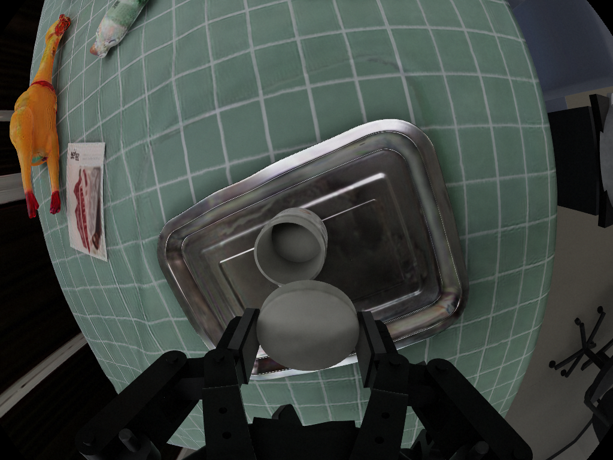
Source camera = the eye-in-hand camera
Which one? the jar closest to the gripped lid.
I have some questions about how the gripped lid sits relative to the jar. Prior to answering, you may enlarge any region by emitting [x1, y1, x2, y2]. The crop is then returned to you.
[210, 180, 450, 420]
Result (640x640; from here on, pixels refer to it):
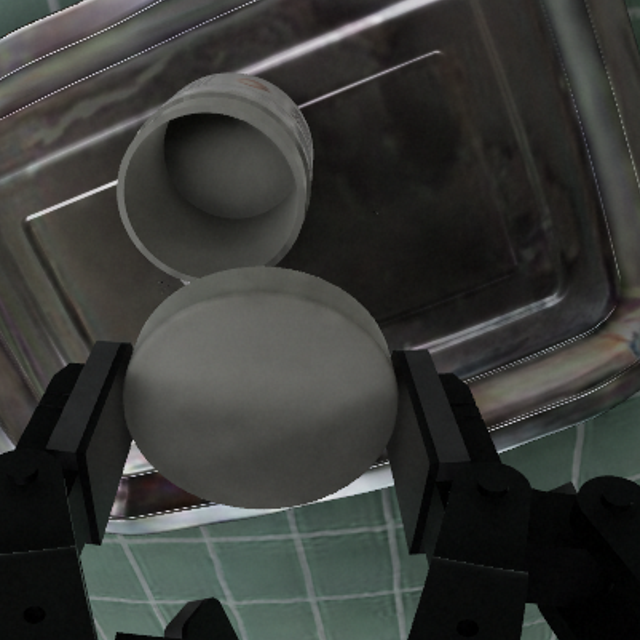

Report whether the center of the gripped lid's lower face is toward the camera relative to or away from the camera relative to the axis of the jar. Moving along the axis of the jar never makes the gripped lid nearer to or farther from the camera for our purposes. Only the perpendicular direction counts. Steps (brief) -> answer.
Leading end at [261, 382], jar at [209, 199]
Gap along the axis ≈ 34.6 mm
Pushed straight on, it lands at [273, 303]
Its miss has a component of 81.9 px away from the camera
Scale that way ≈ 3.72 px/mm
Offset = 81.9 / 3.72 = 22.0 mm
Answer: away

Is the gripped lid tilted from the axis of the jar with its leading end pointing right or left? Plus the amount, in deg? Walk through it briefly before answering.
Leading end at [261, 382]
10 mm back along its center line: [260, 411]
If it were straight, that would be at [256, 411]
The difference has a component of 3.5 px right
At about 5.21 px/mm, that's 3.5 / 5.21 = 0.7 mm
Its rear end leans asin(0.7 / 10) = 4° that way, so its leading end points left
Answer: left, 4°
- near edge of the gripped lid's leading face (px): [298, 270]
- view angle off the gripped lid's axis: 35°
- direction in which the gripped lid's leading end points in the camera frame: [0.03, -0.24, 0.97]
